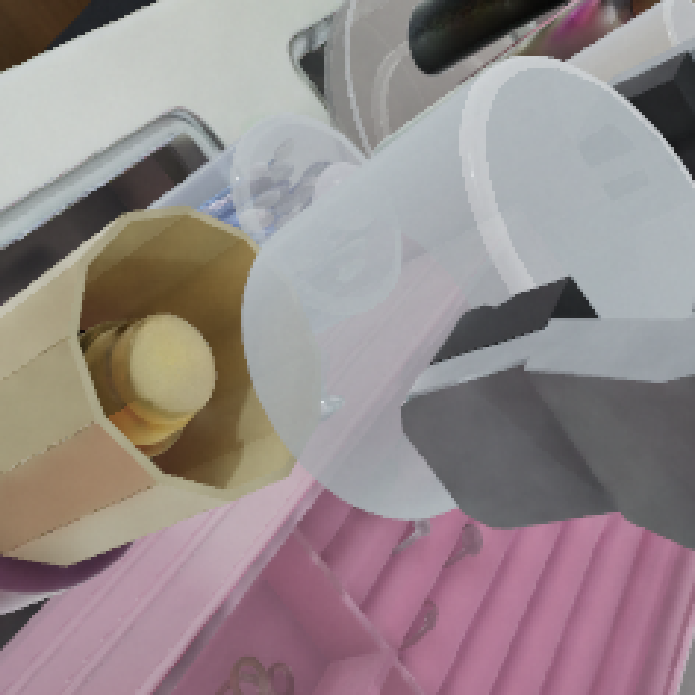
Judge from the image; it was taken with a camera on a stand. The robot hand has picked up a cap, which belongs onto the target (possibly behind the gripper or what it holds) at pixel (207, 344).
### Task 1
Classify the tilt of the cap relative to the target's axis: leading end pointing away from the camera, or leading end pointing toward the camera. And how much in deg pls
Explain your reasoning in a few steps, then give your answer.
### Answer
Leading end at [380, 355]
30 mm back along its center line: [522, 274]
If it were straight, that would be at [536, 282]
The difference has a component of 7.8 px toward the camera
At about 3.98 px/mm, that's 7.8 / 3.98 = 2.0 mm
Its tail end leans asin(2.0 / 30) = 4° that way, so its leading end points away from the camera
=> Away, 4°

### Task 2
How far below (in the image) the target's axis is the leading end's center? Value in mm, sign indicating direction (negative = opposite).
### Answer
12.9

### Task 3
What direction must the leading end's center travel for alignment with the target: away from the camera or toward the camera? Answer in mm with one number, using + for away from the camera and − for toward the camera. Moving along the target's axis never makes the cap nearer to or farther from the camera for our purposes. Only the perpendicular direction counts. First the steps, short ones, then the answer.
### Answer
Leading end at [380, 355], target at [207, 344]
Gap along the axis ≈ 8.2 mm
Pushed straight on, it lands at [343, 372]
Its miss has a component of 109.4 px away from the camera
Scale that way ≈ 4.87 px/mm
Offset = 109.4 / 4.87 = 22.5 mm
=> -22.5

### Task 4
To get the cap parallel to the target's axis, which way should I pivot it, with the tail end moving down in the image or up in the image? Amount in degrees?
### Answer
Down, 3°

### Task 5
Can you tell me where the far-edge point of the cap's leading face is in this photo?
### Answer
[468, 305]

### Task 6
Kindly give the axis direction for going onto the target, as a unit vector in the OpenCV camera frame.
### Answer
[-0.67, 0.41, 0.62]

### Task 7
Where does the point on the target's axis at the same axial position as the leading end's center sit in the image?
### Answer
[242, 323]

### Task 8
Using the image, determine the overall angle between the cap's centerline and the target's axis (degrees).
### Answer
5°
